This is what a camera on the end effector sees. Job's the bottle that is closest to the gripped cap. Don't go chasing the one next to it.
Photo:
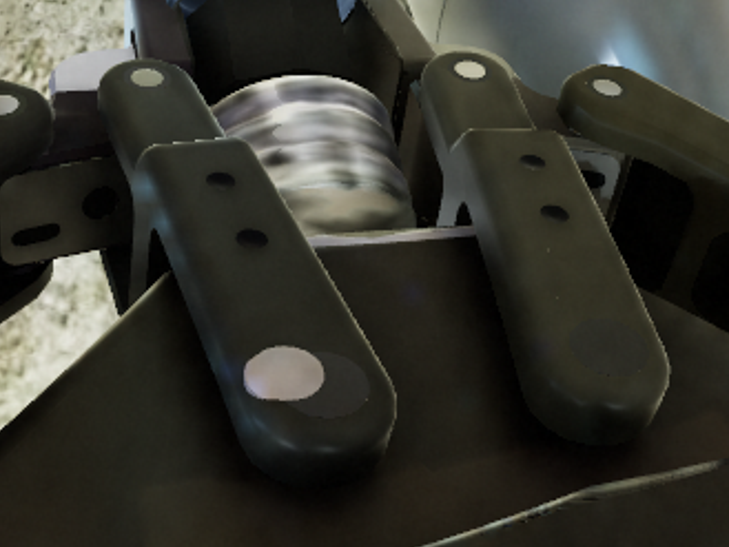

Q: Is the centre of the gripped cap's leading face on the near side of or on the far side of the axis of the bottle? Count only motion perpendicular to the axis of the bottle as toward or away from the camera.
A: Near side

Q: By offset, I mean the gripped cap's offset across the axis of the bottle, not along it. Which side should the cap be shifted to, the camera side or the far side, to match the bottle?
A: The far side, 2 mm.

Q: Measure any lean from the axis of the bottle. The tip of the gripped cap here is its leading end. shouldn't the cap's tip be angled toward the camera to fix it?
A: yes

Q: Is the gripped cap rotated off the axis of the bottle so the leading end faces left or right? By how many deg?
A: Left, 1 deg

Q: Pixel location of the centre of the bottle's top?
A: [278, 106]

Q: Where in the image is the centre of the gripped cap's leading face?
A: [287, 143]

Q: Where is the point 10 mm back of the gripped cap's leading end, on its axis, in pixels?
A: [297, 201]

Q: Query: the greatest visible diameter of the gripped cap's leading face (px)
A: 210 px

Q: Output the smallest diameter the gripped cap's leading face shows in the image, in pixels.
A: 128 px

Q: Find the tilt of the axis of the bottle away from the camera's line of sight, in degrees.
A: 66 deg

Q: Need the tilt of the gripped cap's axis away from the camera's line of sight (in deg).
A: 52 deg

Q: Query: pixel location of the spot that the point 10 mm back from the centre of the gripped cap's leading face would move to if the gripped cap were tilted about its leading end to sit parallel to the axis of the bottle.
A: [297, 210]

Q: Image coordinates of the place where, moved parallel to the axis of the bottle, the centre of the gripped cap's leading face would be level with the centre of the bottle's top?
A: [281, 101]
